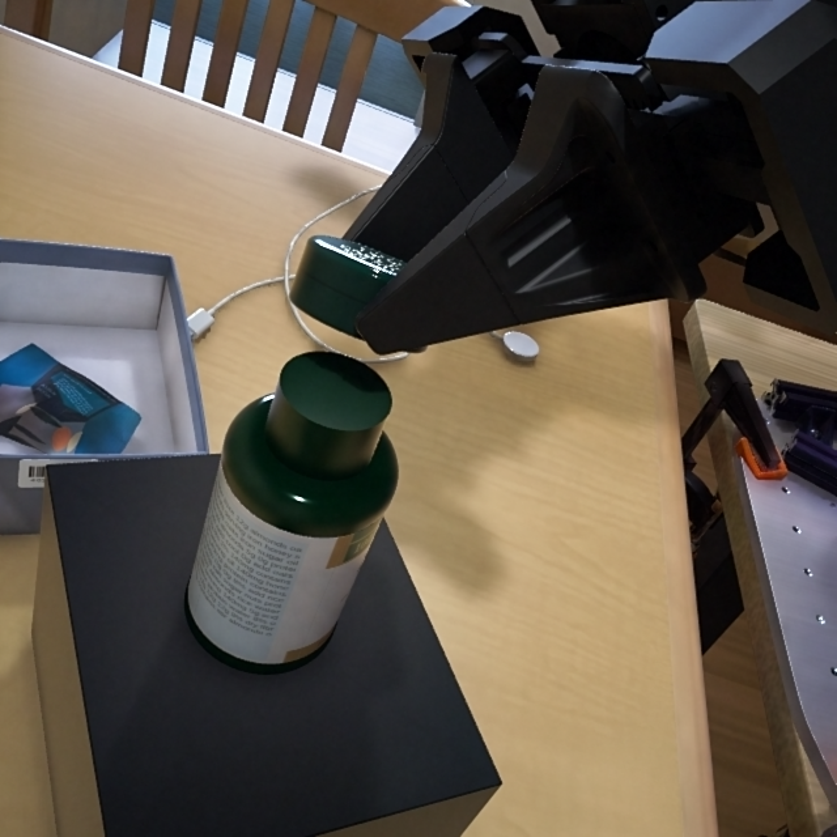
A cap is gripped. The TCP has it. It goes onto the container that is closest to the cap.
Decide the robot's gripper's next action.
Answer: Swing the cap's top 2° left and 25° toward the camera, pivoting on its lower end. Move the cap 12 mm toward the camera. Then slide it straight on.
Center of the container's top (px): (336, 389)
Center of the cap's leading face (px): (357, 323)
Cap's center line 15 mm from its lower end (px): (378, 271)
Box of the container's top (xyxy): [279, 351, 392, 430]
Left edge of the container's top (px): (280, 369)
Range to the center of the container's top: 24.9 cm
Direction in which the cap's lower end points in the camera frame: [-0.37, 0.89, 0.25]
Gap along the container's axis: 14 mm
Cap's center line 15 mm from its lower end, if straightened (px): (373, 278)
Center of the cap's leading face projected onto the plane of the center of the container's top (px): (344, 362)
